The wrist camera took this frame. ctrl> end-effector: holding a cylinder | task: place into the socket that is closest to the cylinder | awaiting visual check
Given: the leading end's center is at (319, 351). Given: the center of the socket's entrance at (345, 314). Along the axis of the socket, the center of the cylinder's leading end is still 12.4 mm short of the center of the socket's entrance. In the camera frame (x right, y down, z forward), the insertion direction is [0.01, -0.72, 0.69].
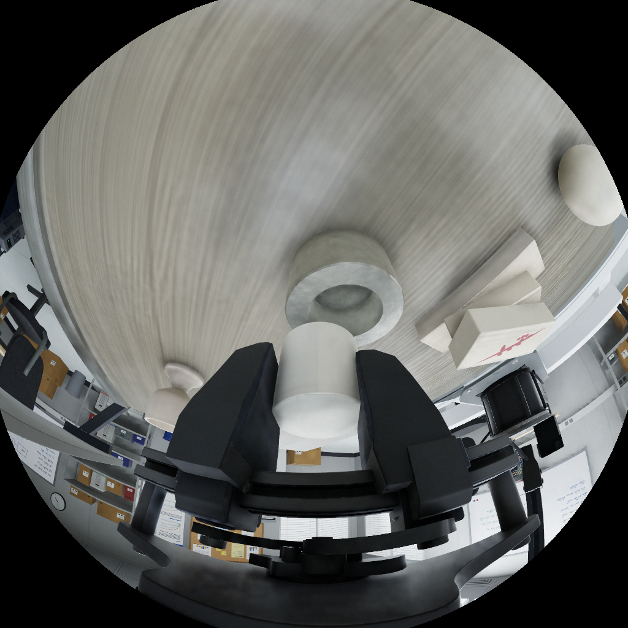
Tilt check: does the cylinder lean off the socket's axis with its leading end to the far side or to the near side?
far side
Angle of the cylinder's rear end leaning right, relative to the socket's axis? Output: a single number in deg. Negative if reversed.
0.9
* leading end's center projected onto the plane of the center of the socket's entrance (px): (319, 326)
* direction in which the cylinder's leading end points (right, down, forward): [0.01, -0.58, 0.81]
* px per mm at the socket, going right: 2.5
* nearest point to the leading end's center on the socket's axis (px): (348, 339)
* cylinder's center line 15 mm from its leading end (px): (319, 382)
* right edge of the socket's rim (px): (383, 311)
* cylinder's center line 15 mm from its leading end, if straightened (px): (319, 386)
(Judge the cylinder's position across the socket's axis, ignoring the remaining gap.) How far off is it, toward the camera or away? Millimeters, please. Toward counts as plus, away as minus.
-6.5 mm
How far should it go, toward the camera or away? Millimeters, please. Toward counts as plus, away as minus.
+6.5 mm
